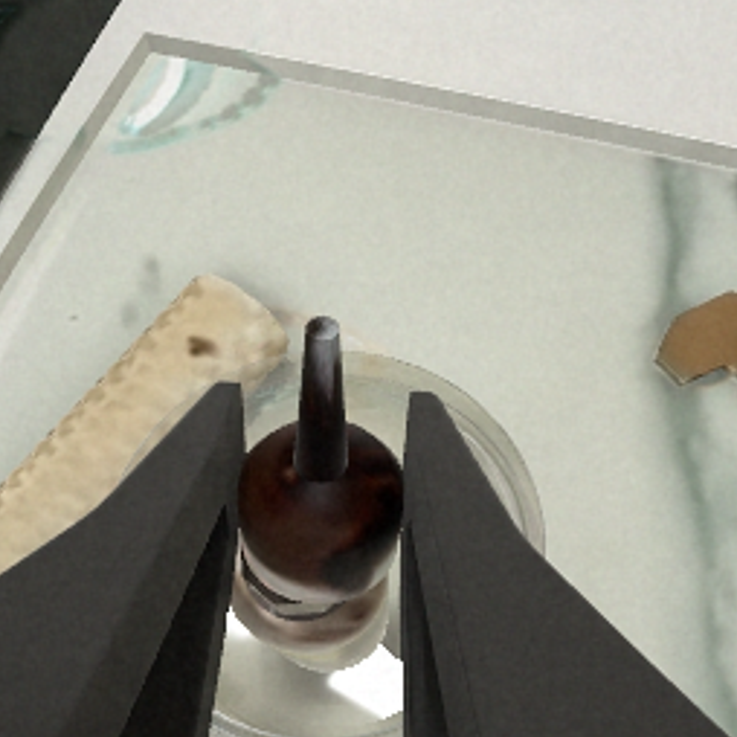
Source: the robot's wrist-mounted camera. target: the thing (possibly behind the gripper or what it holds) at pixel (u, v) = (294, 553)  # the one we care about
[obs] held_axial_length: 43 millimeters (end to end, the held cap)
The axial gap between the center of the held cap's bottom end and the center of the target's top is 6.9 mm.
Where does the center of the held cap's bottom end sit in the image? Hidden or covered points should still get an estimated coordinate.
[319, 540]

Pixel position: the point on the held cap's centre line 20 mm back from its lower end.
[320, 457]

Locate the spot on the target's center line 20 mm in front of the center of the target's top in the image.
[276, 520]

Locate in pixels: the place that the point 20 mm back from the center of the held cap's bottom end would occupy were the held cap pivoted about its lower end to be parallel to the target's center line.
[305, 503]

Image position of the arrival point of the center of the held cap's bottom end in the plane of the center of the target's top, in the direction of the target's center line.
[323, 551]

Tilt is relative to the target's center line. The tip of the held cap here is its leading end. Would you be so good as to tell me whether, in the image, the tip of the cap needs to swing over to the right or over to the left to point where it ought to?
It needs to swing 4° over to the right.

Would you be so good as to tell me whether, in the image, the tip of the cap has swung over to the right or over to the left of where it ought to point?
It has swung 4° over to the left.

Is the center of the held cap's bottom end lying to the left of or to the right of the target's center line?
right

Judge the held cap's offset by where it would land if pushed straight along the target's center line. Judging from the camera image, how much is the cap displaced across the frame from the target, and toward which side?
4.1 mm toward the right

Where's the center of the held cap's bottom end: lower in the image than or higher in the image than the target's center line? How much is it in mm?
0.3 mm higher

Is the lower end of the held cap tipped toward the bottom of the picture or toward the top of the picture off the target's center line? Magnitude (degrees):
17° down

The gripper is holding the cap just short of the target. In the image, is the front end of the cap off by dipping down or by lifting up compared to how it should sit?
down
